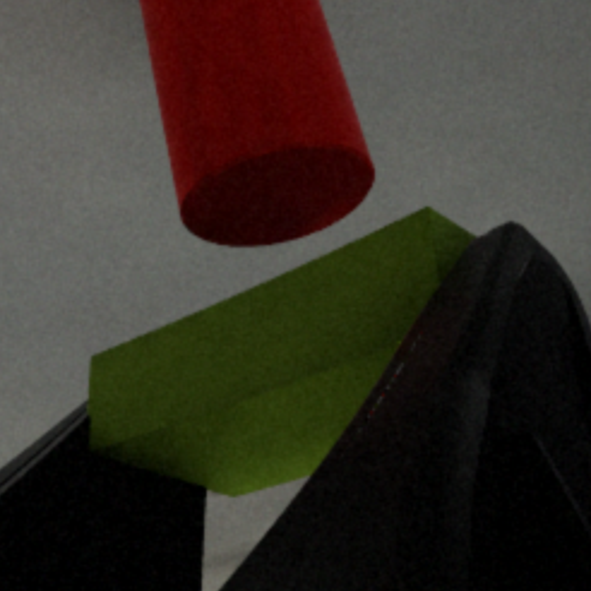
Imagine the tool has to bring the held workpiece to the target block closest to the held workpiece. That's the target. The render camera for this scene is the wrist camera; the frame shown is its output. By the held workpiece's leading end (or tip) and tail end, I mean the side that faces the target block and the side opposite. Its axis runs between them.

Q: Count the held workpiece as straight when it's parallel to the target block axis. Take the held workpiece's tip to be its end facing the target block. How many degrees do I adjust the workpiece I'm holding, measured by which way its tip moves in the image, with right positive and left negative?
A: -10°
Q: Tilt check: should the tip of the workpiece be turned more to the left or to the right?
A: left
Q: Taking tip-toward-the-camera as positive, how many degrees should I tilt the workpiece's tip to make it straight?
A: 5 degrees
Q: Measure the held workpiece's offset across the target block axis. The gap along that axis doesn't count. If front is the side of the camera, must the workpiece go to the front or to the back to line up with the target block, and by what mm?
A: To the front, 2.0 mm.
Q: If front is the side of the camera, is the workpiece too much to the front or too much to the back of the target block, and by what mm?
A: Too much to the back, 2.0 mm.
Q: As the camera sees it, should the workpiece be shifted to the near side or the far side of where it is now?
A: the near side
